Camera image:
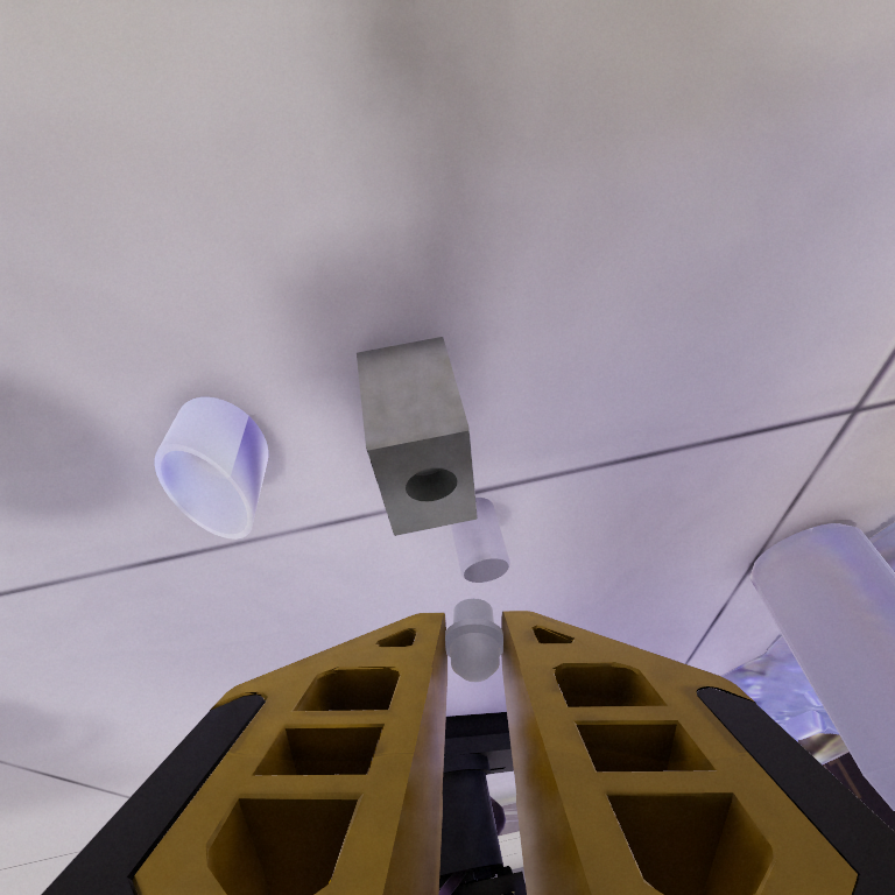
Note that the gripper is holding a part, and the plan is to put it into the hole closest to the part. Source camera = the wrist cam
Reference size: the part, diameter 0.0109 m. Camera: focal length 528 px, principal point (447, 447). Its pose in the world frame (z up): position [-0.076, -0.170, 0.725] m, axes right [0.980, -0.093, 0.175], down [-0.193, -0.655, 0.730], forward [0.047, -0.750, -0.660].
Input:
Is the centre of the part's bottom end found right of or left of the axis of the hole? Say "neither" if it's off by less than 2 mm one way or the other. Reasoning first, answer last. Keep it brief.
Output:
Leading end at (473, 612), hole at (431, 485)
Gap along the axis ≈ 30.7 mm
Pushed straight in, it lands at (444, 484)
Its miss has a component of 13.2 px right
Scale that way ≈ 4.46 px/mm
Offset = 13.2 / 4.46 = 3.0 mm
Answer: Right
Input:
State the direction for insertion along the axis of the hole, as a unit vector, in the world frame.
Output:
[0.00, 0.00, -1.00]
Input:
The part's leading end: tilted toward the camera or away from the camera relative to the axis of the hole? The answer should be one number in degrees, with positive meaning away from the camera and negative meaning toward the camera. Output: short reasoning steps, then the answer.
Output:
If it were straight, the part would be seen about 66° from end-on
It's seen about 50° from end-on
Its back end leans 66 - 50 = 16° toward the camera, so its leading end points away from the camera
Answer: 16
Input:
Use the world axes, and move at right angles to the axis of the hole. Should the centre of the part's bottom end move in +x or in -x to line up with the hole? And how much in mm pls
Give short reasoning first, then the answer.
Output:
Move right ≈ -3.0 mm, along [1.00, 0.02, 0.00]
Move away from the camera ≈ -0.5 mm, along [0.02, -1.00, 0.00]
x: -3.0 × 1.0 + -0.5 × 0.02 = -3.0 mm
Answer: 3.0 mm -x
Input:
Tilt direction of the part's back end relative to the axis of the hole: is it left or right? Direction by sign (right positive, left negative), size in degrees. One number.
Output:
-8
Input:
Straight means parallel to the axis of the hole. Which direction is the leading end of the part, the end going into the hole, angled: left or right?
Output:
right
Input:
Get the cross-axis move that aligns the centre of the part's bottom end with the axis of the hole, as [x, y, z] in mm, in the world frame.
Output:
[-3.0, 0.4, 0.0]
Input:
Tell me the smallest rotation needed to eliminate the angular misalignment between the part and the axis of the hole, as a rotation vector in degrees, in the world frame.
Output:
[17, 9, 0]
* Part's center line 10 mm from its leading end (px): (474, 659)
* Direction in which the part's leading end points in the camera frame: [0.01, -0.53, 0.85]
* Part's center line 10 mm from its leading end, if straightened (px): (485, 666)
